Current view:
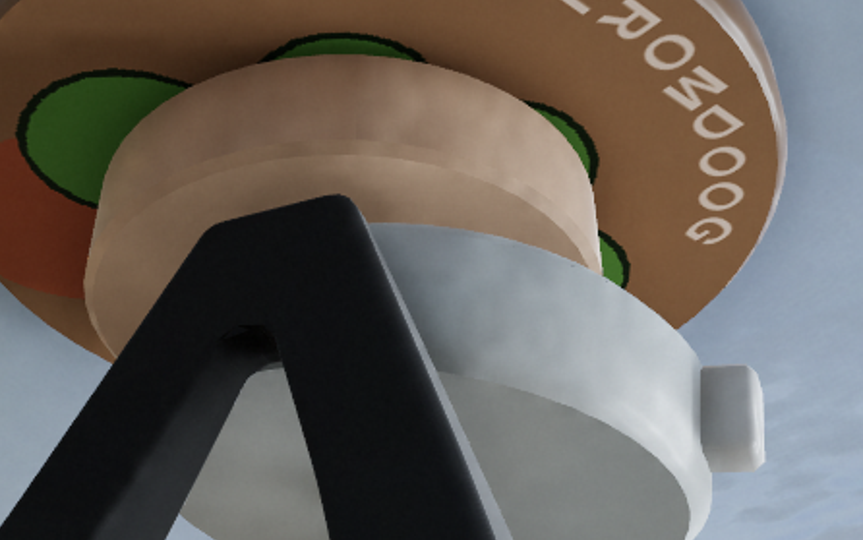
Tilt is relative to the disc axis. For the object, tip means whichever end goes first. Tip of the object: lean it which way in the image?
Left
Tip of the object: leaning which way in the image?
Right
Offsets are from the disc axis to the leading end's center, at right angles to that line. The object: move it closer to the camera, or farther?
Farther
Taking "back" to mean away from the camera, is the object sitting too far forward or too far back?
too far forward
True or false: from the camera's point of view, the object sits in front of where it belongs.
True
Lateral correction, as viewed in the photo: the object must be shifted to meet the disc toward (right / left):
Left
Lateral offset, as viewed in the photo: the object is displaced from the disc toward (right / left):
Right
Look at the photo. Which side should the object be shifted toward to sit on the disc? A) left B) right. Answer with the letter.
A
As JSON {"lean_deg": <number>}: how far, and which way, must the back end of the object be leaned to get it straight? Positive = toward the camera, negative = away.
{"lean_deg": 3}
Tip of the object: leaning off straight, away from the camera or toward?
Toward
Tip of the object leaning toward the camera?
Yes
